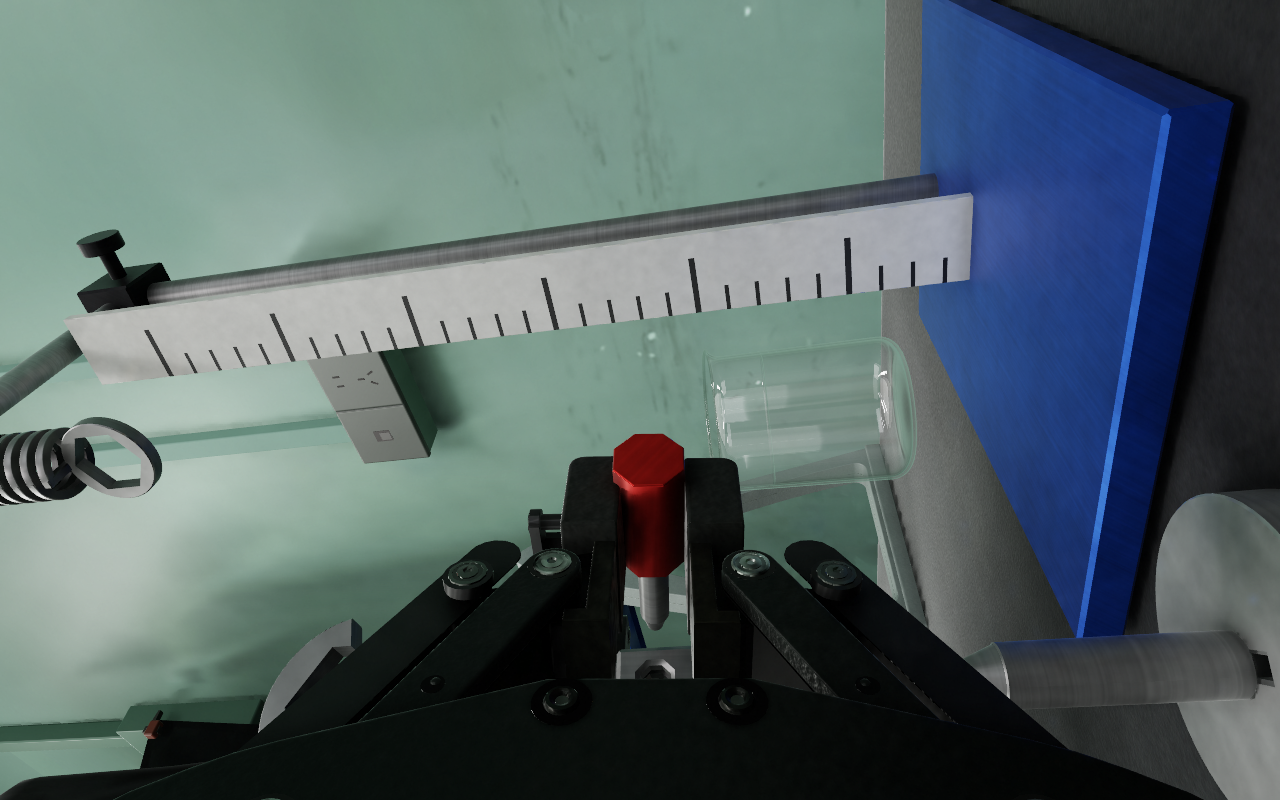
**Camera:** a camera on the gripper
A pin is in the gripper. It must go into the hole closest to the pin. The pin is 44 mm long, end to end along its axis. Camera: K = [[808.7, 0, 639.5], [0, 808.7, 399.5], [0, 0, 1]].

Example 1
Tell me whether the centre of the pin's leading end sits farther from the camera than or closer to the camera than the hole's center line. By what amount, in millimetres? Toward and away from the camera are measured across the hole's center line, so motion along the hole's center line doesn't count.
farther, 7.8 mm
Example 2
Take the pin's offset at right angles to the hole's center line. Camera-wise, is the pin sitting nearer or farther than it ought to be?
farther
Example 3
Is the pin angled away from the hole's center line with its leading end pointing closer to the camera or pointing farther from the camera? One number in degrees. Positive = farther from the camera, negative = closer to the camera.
-5
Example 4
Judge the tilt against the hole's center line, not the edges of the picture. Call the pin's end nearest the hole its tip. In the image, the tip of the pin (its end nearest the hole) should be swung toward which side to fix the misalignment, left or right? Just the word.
right
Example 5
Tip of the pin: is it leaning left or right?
Left.
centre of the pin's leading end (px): [655, 624]
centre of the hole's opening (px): [654, 679]
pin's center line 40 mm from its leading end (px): [649, 475]
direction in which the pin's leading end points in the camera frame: [0.03, 0.72, 0.69]
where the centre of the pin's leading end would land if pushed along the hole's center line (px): [658, 632]
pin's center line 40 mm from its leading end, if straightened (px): [615, 506]
